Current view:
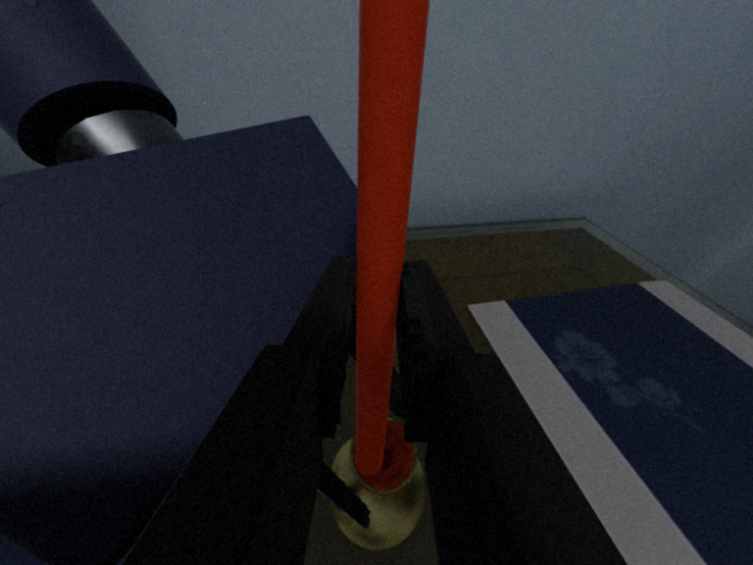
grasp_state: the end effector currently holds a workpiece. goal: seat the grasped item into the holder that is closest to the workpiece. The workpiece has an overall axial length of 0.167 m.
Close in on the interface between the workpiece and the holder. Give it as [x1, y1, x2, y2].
[260, 325, 500, 565]
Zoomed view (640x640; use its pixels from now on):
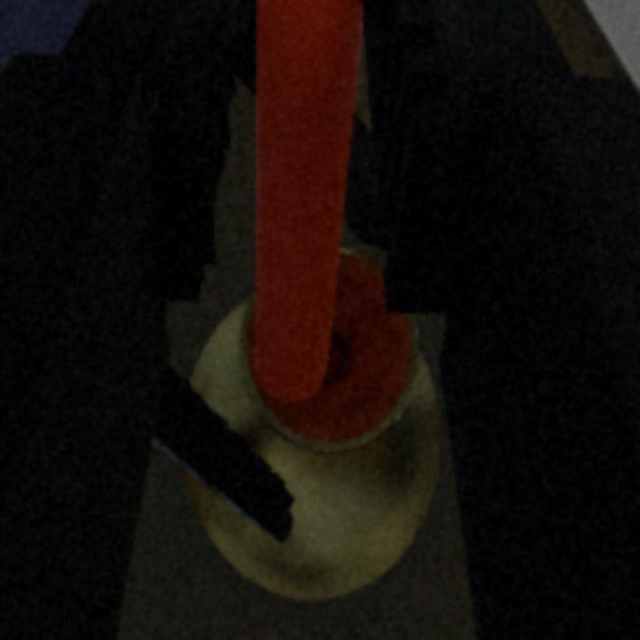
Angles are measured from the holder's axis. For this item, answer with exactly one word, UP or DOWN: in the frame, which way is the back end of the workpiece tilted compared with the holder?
UP
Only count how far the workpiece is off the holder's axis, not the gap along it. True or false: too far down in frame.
True
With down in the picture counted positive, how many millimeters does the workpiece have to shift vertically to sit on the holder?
-9.9 mm
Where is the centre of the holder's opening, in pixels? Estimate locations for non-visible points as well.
(329, 338)
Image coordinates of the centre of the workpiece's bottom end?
(291, 363)
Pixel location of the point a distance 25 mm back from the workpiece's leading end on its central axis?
(296, 275)
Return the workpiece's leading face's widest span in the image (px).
80 px
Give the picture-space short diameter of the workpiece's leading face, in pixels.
72 px
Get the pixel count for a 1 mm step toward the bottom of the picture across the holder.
5.9
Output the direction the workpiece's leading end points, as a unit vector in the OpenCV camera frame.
[-0.04, 0.85, 0.52]
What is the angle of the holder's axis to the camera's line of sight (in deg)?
15°
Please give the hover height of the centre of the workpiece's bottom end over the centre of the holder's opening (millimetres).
24.4 mm
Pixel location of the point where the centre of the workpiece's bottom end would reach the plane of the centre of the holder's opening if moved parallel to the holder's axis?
(287, 400)
